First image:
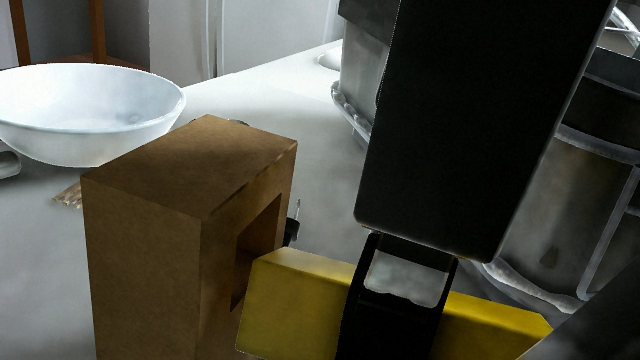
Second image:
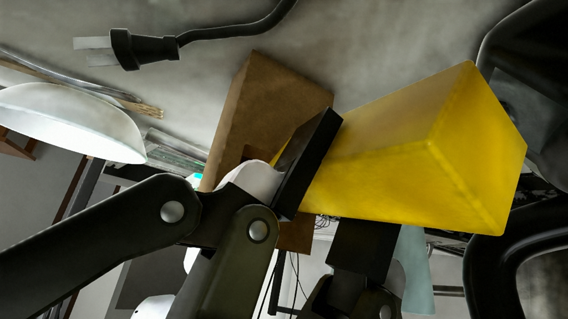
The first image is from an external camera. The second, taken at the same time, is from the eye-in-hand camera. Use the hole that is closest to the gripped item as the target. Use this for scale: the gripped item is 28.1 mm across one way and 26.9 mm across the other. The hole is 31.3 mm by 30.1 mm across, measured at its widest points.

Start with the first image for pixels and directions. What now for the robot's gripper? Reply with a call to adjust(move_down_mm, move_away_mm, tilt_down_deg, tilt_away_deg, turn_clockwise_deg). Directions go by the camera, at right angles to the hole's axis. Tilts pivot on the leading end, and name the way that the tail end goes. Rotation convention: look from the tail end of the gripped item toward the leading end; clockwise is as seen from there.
adjust(-12.2, 4.1, 5, 1, -25)
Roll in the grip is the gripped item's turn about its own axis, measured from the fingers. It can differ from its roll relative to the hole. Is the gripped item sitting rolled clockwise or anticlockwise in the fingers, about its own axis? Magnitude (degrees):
Clockwise, 6°
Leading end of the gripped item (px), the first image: (260, 293)
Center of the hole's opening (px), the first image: (257, 250)
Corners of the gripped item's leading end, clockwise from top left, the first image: (252, 258), (283, 245), (267, 321), (232, 350)
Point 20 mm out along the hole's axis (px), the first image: (313, 270)
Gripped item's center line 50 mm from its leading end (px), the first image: (421, 340)
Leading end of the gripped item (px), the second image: (295, 173)
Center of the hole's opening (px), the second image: (266, 181)
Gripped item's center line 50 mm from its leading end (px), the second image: (369, 162)
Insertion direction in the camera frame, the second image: [-0.49, 0.19, 0.85]
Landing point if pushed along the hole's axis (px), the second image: (287, 175)
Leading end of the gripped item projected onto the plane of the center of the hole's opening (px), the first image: (238, 284)
